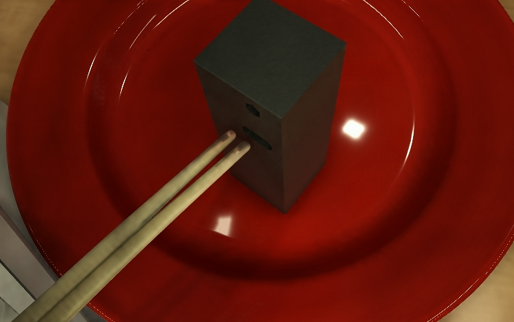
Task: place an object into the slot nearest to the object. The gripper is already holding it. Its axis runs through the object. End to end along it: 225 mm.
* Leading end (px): (240, 138)
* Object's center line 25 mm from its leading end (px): (189, 184)
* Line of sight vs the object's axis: 67°
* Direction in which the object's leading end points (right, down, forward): [0.67, -0.64, 0.39]
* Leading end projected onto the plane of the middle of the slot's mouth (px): (246, 131)

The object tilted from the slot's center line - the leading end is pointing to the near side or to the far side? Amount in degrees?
Far side, 7°

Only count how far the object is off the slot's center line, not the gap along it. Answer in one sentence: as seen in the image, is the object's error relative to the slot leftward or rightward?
Its error is leftward.

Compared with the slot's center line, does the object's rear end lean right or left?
Left

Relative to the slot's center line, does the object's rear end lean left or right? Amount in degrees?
Left, 6°

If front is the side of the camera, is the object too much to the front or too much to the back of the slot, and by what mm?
Too much to the back, 3 mm.

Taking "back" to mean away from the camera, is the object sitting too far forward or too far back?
too far back
